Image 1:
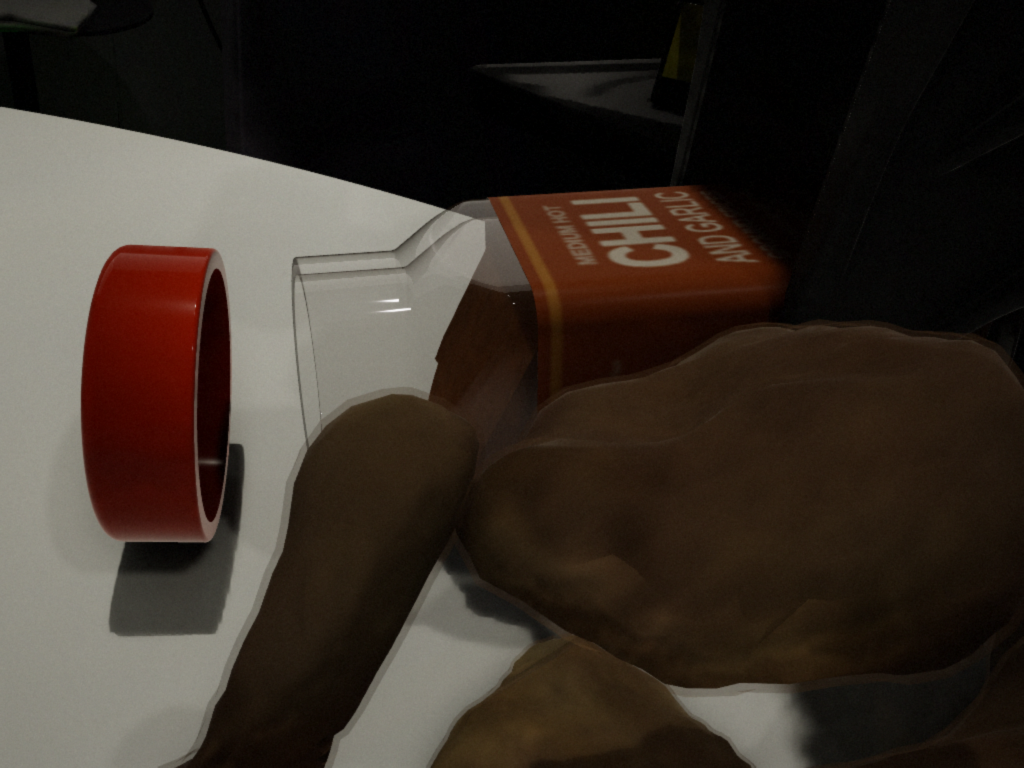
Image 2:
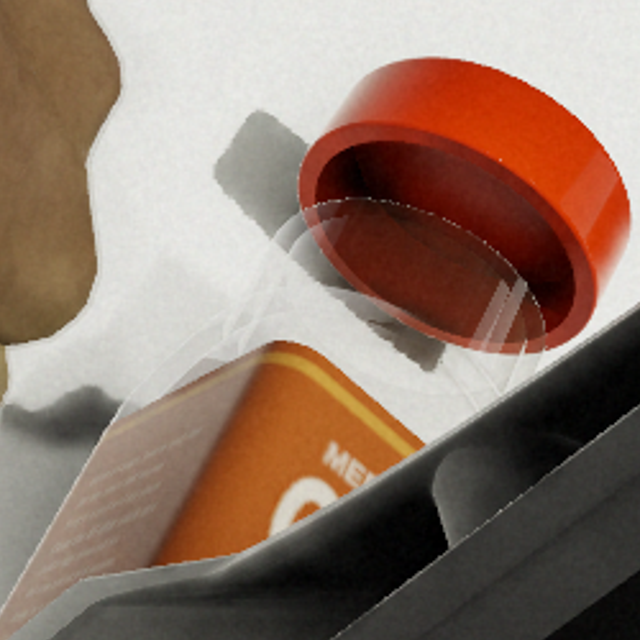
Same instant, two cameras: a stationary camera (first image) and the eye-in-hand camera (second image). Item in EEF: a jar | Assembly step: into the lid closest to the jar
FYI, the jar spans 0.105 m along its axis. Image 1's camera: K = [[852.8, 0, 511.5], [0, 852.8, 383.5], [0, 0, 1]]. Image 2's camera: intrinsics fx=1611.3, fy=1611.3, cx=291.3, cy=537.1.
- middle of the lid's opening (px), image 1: (214, 394)
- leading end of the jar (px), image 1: (307, 382)
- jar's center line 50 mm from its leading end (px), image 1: (622, 353)
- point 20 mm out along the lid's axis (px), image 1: (347, 398)
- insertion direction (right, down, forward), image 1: [-0.98, -0.03, -0.21]
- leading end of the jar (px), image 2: (404, 307)
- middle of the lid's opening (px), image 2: (442, 246)
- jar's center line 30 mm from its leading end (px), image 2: (318, 486)
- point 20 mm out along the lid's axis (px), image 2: (376, 357)
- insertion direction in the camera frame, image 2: [0.47, -0.79, 0.39]
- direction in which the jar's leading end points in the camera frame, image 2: [0.38, -0.79, 0.49]
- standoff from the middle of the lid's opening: 13.9 mm
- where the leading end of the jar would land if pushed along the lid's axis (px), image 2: (450, 230)
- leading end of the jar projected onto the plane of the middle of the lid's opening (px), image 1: (212, 380)

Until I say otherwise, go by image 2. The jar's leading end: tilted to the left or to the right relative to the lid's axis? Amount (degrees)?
left, 4°

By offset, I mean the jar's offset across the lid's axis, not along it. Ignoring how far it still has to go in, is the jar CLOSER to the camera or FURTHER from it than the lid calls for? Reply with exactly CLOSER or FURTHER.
CLOSER

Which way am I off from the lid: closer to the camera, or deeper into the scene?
Closer to the camera.

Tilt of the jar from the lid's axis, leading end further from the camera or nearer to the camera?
further

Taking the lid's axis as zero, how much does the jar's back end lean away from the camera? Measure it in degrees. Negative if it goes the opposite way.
-7
